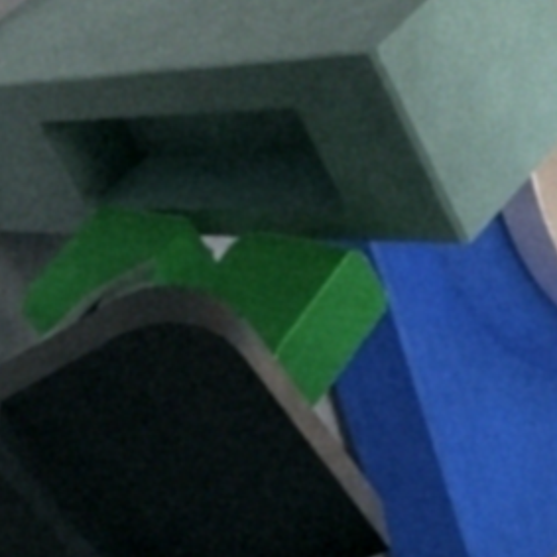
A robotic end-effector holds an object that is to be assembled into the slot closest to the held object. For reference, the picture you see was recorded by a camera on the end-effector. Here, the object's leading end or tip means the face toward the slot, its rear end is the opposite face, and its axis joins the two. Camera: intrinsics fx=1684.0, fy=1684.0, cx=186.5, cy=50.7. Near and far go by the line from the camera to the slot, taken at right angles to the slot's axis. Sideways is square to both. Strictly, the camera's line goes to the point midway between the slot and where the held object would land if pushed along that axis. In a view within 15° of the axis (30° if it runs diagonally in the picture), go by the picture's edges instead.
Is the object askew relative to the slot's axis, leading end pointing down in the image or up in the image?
Up
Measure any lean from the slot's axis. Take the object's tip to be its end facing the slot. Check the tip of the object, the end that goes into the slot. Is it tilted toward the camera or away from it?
Toward the camera
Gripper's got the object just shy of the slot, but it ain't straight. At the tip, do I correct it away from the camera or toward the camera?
Away
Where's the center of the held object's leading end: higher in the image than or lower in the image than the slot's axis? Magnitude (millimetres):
Lower, 12.8 mm
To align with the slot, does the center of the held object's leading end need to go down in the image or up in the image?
Up
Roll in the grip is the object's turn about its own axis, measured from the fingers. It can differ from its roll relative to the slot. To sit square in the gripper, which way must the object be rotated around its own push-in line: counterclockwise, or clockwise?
It must be rotated counterclockwise, by 6.0 degrees.
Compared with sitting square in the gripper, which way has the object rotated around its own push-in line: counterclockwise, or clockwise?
It has rotated clockwise, by 6.0 degrees.
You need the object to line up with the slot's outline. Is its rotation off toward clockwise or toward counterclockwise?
It's off toward clockwise.
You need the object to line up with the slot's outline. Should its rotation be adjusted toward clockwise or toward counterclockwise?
It should be adjusted toward counterclockwise.
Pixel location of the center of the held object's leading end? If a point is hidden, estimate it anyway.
(239, 246)
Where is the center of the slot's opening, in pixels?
(180, 162)
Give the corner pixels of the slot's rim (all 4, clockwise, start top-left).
(38, 122), (295, 107), (347, 210), (87, 207)
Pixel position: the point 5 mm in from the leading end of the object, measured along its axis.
(216, 274)
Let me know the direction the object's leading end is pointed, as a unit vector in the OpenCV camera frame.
[0.59, -0.66, 0.47]
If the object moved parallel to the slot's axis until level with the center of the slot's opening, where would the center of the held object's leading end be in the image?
(250, 235)
